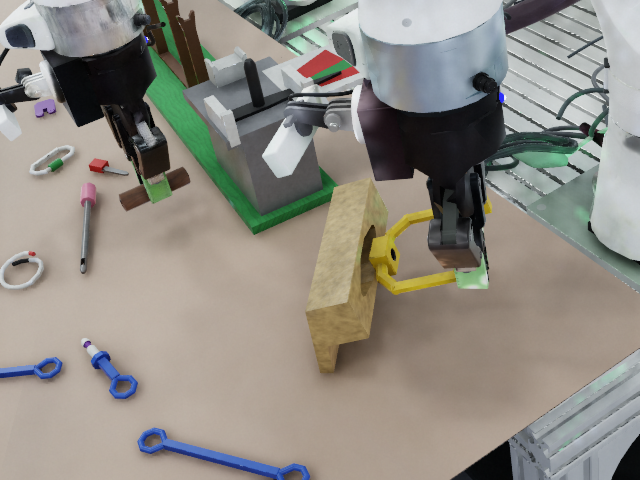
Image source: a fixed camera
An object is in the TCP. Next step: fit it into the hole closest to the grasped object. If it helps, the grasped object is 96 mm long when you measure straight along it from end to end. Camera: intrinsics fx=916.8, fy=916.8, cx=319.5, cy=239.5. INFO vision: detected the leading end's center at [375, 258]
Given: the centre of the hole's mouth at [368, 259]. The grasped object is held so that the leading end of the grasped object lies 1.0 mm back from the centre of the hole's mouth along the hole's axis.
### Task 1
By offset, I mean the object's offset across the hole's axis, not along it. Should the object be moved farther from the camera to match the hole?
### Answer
No
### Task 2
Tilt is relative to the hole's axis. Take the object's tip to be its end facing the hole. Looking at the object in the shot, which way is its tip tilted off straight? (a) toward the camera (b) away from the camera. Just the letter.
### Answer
b
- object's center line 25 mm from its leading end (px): [403, 252]
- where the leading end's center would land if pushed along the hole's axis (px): [374, 258]
